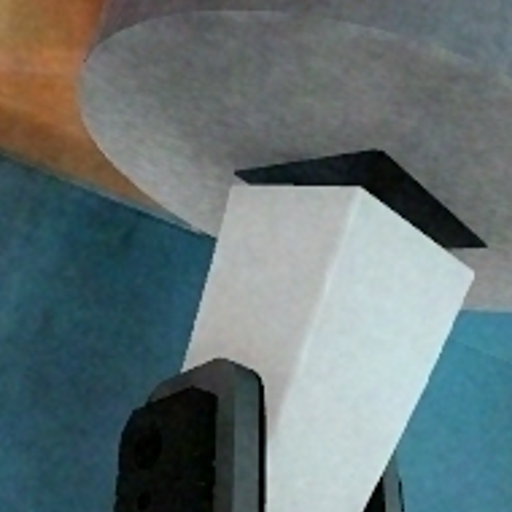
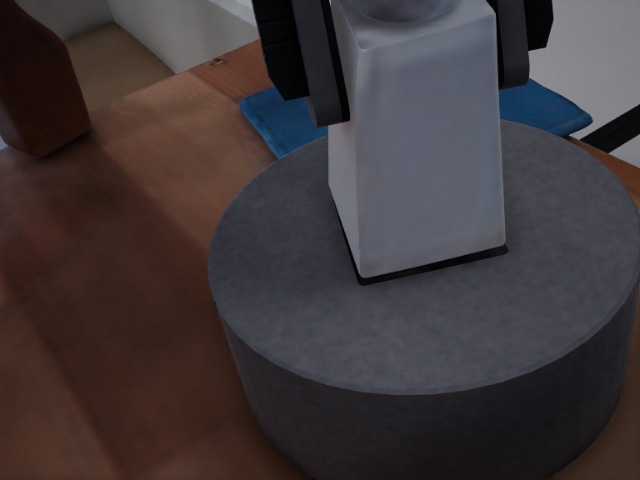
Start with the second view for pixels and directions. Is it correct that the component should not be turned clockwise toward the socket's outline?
No

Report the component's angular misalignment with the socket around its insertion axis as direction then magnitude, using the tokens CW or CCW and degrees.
CCW 2

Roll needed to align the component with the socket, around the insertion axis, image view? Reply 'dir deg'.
cw 2

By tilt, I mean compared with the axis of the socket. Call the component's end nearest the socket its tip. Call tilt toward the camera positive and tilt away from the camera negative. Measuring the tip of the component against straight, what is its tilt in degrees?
-7°

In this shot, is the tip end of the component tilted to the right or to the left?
It's tilted to the left.

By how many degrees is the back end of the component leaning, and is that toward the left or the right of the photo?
2°, toward the right.

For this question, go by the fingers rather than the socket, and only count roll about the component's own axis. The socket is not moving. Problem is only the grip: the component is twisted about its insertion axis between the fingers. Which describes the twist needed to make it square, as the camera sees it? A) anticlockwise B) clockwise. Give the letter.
B

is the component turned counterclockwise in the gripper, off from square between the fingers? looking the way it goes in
yes

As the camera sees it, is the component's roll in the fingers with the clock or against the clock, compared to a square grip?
against the clock
